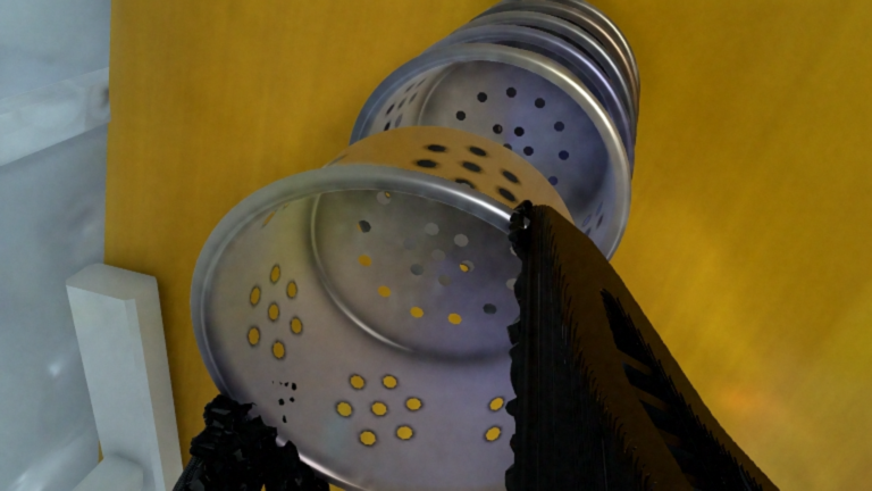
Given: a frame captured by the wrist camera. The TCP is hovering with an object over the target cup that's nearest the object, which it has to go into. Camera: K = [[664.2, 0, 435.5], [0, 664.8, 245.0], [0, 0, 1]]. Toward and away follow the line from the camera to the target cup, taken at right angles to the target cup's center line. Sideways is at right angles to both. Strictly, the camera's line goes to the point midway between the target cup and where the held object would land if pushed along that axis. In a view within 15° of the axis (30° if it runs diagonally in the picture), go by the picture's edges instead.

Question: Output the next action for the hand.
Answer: Swing the object's back end 5.8 deg left and 2.9 deg towards the camera, pivoting on its leading end. Then guide it straight in.
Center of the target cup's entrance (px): (479, 194)
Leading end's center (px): (439, 254)
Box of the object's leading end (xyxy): [307, 123, 580, 360]
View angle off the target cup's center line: 25.9 deg
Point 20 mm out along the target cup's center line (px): (460, 226)
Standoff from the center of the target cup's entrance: 33.9 mm
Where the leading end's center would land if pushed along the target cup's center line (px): (475, 194)
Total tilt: 6.5 deg
